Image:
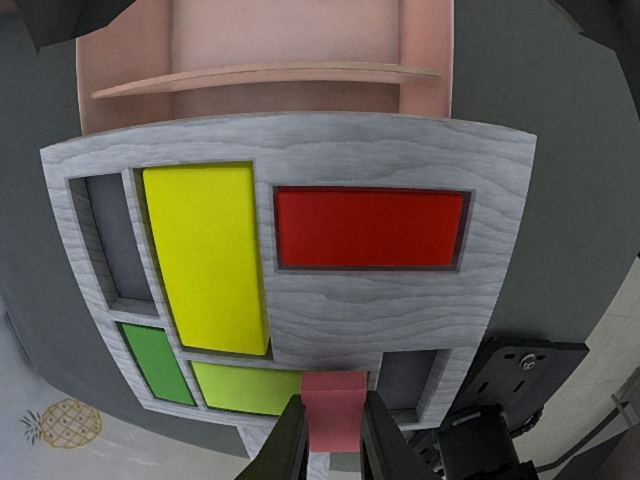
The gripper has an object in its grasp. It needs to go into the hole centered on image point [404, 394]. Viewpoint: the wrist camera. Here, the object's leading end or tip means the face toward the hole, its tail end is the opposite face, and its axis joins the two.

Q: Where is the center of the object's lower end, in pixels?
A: (334, 408)

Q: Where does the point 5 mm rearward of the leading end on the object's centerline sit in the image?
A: (334, 420)

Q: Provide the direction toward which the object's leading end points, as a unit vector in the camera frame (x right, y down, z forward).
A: [0.02, -0.44, 0.90]

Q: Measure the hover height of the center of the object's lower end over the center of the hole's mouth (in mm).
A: 3.2

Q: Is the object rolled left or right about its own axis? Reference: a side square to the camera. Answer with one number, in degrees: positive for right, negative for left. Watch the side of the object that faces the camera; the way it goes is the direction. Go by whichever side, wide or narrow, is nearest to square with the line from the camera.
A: 0

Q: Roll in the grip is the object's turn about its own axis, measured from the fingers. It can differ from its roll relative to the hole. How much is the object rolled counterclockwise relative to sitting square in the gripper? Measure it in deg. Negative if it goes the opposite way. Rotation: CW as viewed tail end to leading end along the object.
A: 1

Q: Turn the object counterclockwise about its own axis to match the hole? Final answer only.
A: no

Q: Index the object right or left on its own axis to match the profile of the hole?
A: right

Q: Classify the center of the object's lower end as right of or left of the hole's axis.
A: left
